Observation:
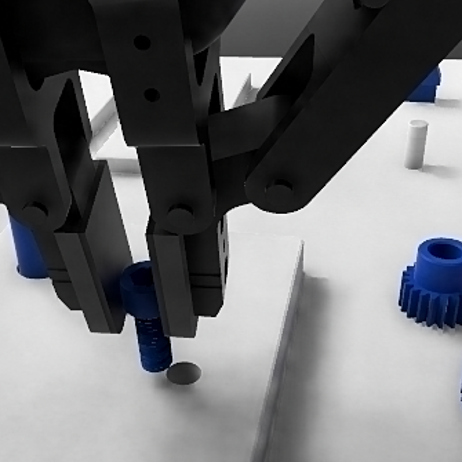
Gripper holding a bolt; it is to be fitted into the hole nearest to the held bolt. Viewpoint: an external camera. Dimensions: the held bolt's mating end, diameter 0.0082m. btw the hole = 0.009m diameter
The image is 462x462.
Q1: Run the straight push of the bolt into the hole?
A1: No. Swing the bolt's top 4.8° away from the viewer, pivoting on its leading end. Move the bolt 6.8 mm to the right. Then guide it straight in.
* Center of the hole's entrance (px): (183,372)
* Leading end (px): (156,361)
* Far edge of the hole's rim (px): (182,361)
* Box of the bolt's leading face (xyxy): [141, 350, 172, 373]
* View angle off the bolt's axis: 45.7°
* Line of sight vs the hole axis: 49.5°
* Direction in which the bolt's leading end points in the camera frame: [0.11, 0.78, 0.61]
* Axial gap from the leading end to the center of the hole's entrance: 4.3 mm
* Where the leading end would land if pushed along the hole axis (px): (158,374)
